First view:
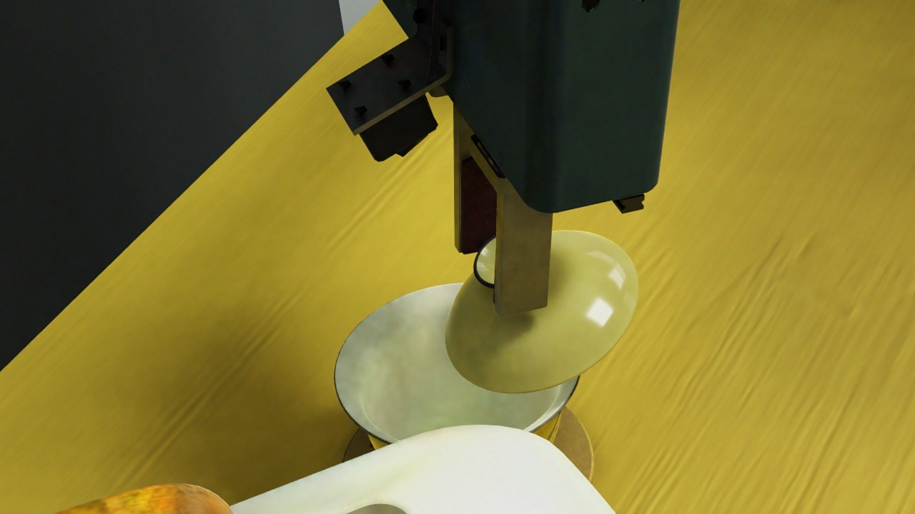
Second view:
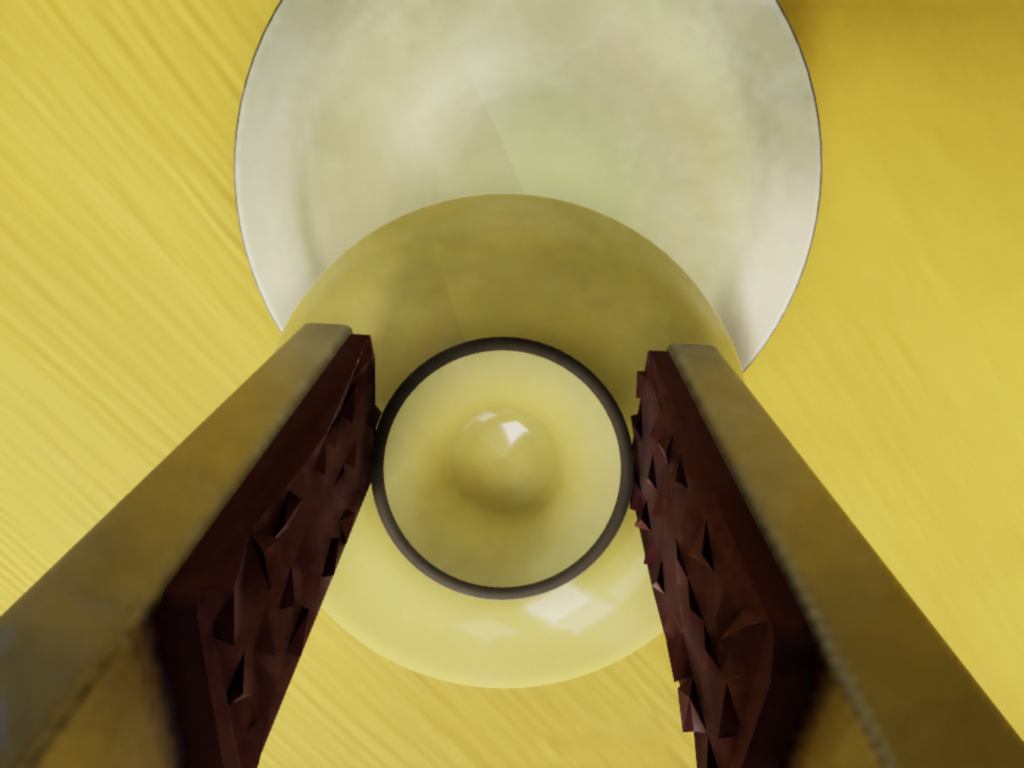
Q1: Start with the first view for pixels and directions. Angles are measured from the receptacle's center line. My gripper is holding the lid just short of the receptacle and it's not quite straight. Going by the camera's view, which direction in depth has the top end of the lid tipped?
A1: Toward the camera
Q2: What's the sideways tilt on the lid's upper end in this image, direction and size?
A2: Left, 17.8°
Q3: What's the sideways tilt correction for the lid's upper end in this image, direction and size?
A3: Right, 17.8°
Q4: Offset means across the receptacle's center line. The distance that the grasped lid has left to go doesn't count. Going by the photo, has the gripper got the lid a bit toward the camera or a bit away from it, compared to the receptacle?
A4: A bit away from the camera, 9.2 mm.
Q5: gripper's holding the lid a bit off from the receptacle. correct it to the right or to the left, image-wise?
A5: to the left
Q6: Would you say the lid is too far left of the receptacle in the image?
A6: No
